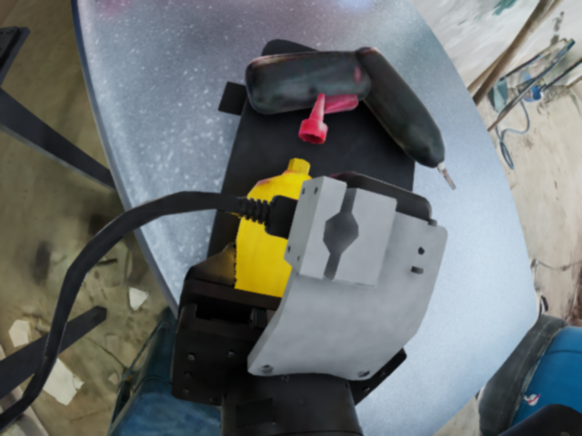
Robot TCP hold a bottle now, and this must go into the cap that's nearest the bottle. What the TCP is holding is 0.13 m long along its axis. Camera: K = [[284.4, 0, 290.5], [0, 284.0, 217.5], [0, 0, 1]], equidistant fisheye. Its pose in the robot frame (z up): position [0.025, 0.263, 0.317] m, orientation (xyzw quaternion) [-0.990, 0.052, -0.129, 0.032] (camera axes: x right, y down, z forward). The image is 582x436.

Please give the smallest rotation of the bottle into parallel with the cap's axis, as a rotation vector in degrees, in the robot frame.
[8, -3, 1]
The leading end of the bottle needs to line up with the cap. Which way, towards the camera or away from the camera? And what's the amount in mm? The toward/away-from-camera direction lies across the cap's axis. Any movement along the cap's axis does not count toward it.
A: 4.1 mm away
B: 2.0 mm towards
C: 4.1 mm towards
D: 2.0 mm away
C
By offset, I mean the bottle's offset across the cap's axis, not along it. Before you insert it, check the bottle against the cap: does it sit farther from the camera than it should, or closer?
Farther
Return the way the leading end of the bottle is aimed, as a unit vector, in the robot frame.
[0.37, 0.93, -0.07]
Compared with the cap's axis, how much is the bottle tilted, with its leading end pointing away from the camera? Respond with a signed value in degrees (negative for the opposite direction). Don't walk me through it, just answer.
8
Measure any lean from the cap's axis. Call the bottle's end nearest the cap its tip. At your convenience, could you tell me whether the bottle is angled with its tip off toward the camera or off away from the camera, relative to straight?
Away
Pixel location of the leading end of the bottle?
[300, 163]
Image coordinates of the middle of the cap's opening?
[311, 138]
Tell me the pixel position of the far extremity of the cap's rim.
[310, 142]
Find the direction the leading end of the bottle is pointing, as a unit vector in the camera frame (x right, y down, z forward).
[0.24, -0.95, 0.20]
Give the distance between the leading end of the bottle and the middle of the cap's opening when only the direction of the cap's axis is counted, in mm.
19.3
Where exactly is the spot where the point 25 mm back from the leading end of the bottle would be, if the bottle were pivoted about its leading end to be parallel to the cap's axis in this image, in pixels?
[291, 195]
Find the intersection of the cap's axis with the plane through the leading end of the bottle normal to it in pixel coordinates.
[305, 162]
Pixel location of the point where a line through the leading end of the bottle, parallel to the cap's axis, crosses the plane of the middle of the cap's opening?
[306, 139]
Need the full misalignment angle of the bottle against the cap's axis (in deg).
8
